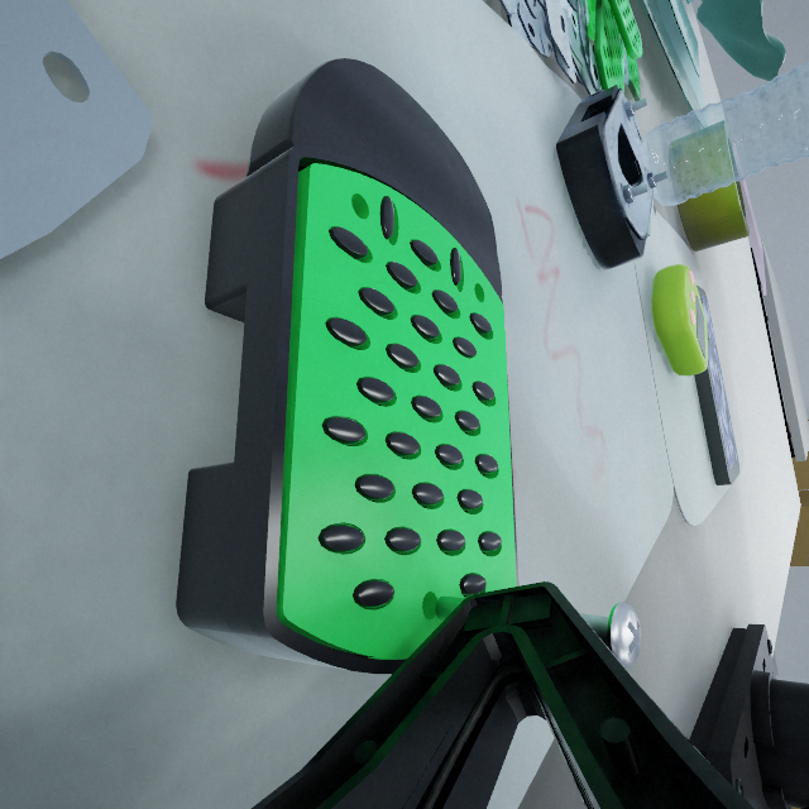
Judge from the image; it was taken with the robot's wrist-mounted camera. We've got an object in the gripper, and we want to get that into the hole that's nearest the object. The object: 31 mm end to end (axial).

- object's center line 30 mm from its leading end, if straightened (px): [634, 621]
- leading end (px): [442, 608]
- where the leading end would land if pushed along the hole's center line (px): [437, 607]
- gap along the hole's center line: 1.0 mm
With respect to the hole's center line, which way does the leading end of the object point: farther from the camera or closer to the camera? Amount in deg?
farther, 5°
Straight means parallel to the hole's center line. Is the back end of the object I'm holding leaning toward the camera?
Yes.
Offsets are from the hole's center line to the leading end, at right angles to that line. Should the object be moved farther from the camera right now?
No
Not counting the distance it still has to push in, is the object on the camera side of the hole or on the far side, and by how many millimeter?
On the far side, 2.1 mm.
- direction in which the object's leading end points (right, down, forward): [-0.73, 0.13, 0.67]
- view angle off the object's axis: 51°
